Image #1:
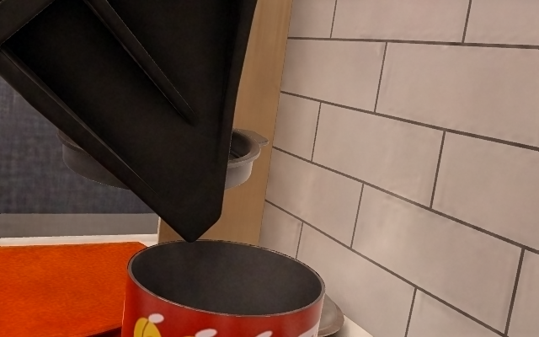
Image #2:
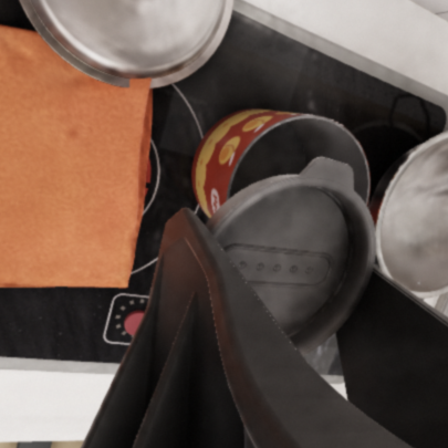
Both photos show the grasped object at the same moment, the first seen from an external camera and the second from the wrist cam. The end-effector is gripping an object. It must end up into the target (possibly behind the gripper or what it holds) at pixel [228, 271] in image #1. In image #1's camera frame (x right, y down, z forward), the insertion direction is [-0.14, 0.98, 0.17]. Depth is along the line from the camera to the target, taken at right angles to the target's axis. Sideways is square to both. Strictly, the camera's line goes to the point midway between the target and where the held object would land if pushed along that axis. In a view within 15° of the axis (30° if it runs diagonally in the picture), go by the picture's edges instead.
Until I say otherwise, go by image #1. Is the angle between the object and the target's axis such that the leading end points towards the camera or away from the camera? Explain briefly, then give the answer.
Leading end at (160, 163)
10 mm back along its center line: (162, 134)
If it were straight, that would be at (163, 133)
The difference has a component of 0.6 px towards the camera
At about 0.46 px/mm, that's 0.6 / 0.46 = 1.3 mm
Its tail end leans asin(1.3 / 10) = 7° that way, so its leading end points away from the camera
=> Away
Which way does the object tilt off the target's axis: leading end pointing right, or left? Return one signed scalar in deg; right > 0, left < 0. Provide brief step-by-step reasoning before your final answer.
Leading end at (160, 163)
10 mm back along its center line: (162, 134)
If it were straight, that would be at (163, 133)
The difference has a component of 0.4 px left
At about 3.07 px/mm, that's 0.4 / 3.07 = 0.1 mm
Its tail end leans asin(0.1 / 10) = 1° that way, so its leading end points right
=> 1
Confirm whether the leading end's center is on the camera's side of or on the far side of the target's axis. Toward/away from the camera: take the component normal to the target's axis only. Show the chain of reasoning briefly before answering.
Image #1: leading end at (160, 163), target at (228, 271)
Image #2: leading end at (275, 265), target at (302, 198)
Let g be the gap along the axis, d the offset away from image #1's camera, and s the offset to the right in image #1
s ≈ -26.7 mm
In image #1 it looks 32.7 mm out along the axis: 0.93 g + 0.36 d + 0.03 s = 32.7
In image #2 it looks 2.1 mm out along the axis: 0.54 g - 0.82 d + 0.2 s = 2.1
Solving: g = 31.5 mm, d = 11.7 mm
=> Far side
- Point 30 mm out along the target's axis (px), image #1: (240, 183)
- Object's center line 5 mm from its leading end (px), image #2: (282, 273)
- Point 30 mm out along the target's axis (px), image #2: (346, 220)
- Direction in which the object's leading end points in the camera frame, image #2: [-0.42, -0.37, 0.83]
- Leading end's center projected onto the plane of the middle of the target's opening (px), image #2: (240, 234)
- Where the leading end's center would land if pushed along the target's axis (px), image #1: (150, 251)
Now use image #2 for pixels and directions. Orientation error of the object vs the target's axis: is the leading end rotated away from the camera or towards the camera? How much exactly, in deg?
7 degrees towards
